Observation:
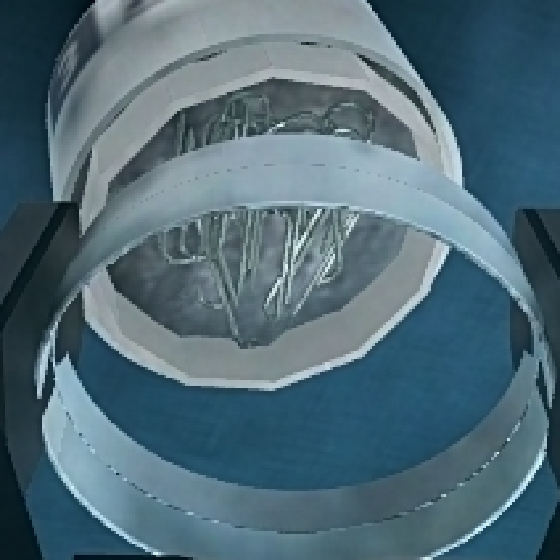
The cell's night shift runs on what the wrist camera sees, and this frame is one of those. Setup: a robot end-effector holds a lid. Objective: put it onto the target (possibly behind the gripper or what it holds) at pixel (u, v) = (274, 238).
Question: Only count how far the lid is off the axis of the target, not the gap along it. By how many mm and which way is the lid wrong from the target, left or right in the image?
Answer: 1.4 mm left
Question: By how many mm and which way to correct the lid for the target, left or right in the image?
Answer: 1.4 mm right
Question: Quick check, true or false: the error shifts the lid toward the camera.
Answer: False
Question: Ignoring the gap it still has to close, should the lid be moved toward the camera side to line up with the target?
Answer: Yes
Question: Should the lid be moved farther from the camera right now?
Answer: No
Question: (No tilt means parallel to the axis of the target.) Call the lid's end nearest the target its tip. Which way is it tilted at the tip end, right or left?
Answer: right
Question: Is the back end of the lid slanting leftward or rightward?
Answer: It slants leftward.
